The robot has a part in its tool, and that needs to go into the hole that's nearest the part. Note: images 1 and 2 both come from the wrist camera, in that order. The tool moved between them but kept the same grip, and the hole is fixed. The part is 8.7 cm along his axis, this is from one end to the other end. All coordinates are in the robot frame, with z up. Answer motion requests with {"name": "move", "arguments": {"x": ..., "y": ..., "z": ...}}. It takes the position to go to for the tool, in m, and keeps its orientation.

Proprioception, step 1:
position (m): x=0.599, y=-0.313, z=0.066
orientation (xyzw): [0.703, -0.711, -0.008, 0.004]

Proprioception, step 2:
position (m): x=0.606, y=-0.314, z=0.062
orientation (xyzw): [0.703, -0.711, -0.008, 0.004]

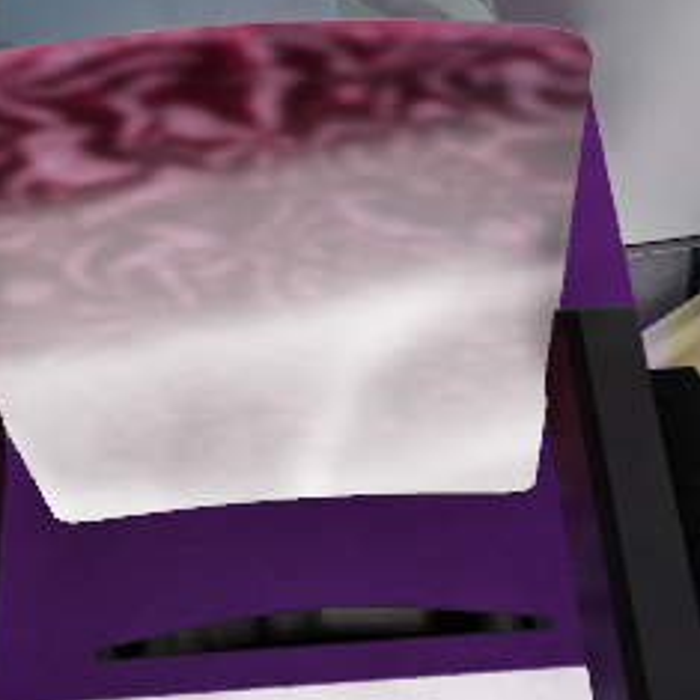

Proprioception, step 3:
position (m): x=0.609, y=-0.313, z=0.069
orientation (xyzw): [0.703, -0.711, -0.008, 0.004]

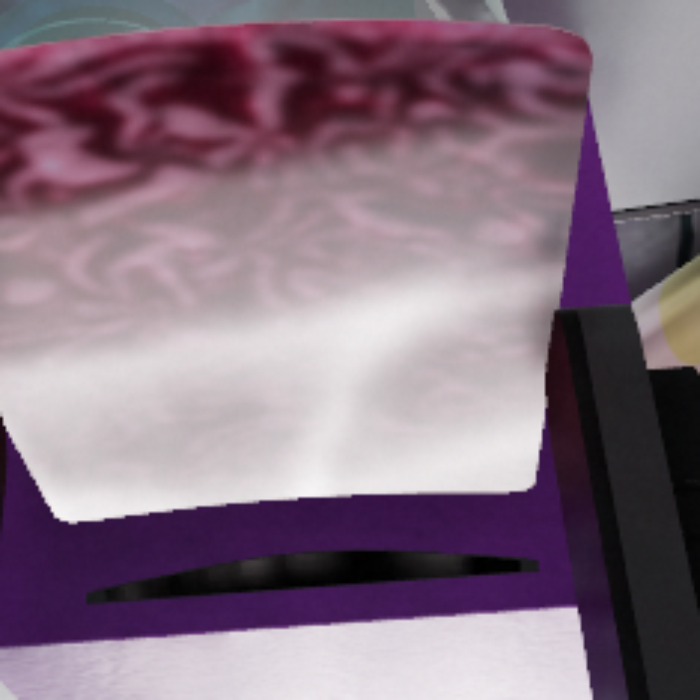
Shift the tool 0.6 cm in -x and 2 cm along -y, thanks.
{"name": "move", "arguments": {"x": 0.603, "y": -0.333, "z": 0.069}}
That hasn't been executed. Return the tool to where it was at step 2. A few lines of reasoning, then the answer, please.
Now at x=0.609, y=-0.313, z=0.069
Move by x=-0.003, y=-0.001, z=-0.007
x: 0.609 - 0.003 = 0.606
y: -0.313 - 0.001 = -0.314
z: 0.069 - 0.007 = 0.062
Answer: {"name": "move", "arguments": {"x": 0.606, "y": -0.314, "z": 0.062}}
